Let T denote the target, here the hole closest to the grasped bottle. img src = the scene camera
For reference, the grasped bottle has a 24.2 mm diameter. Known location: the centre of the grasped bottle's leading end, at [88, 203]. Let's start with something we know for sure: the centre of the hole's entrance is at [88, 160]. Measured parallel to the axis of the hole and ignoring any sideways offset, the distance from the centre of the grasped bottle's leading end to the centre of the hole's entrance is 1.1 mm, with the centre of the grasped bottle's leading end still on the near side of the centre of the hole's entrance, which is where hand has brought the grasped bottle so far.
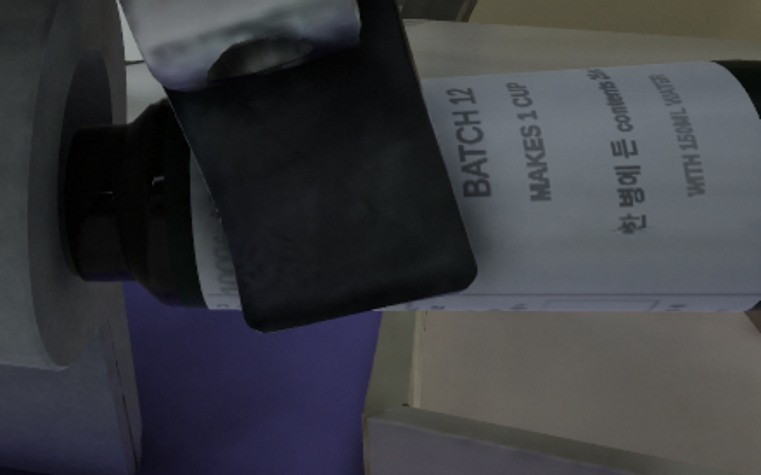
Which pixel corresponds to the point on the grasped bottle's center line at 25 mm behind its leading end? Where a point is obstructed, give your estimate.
[306, 196]

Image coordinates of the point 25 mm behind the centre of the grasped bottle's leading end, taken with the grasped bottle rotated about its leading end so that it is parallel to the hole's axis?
[306, 220]

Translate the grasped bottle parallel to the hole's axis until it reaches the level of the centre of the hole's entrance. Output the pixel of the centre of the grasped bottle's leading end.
[78, 202]

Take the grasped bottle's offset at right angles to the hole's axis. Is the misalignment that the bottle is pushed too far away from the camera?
No

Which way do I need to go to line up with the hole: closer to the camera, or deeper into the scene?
Deeper into the scene.

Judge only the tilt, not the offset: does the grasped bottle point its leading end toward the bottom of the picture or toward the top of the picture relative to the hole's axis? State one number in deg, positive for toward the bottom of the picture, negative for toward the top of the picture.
6

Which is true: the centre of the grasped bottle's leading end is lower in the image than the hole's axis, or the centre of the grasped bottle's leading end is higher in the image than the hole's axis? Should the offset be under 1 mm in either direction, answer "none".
lower

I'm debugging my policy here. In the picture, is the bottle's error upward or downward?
Downward

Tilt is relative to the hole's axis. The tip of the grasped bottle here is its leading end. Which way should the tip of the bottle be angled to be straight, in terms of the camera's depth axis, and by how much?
Toward the camera, 3°

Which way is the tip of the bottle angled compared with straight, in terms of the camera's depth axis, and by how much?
Away from the camera, 3°

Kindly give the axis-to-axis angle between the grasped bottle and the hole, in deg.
7
